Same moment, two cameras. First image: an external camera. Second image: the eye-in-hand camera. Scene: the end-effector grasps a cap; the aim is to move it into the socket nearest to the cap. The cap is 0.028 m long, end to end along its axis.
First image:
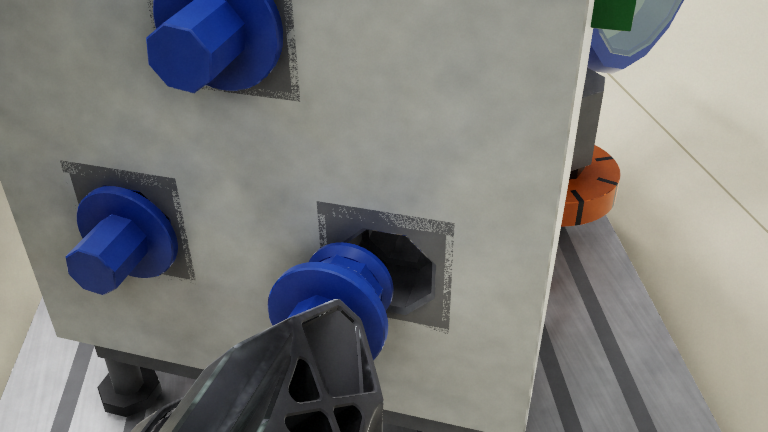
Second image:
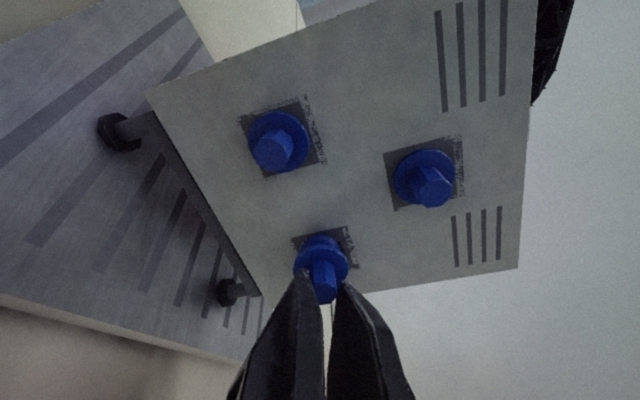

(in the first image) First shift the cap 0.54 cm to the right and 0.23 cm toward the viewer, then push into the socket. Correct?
Not yet. Tilt the cap's back end 4° to the right and 5° away from the viewer, pivoting on its leading end. Then make that move, and push it straight in.
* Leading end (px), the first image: [353, 276]
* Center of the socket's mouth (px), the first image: [385, 272]
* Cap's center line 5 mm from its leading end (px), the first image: [344, 290]
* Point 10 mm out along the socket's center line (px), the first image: [370, 305]
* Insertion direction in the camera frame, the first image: [0.28, -0.56, 0.78]
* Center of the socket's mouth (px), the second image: [324, 254]
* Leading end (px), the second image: [319, 248]
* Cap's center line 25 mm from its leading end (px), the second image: [321, 288]
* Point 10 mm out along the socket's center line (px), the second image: [323, 268]
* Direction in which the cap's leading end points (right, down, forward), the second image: [-0.04, -0.43, 0.90]
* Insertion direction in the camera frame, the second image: [0.06, -0.48, 0.88]
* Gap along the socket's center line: 0.25 cm
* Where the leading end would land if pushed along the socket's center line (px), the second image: [319, 244]
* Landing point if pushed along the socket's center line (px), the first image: [357, 268]
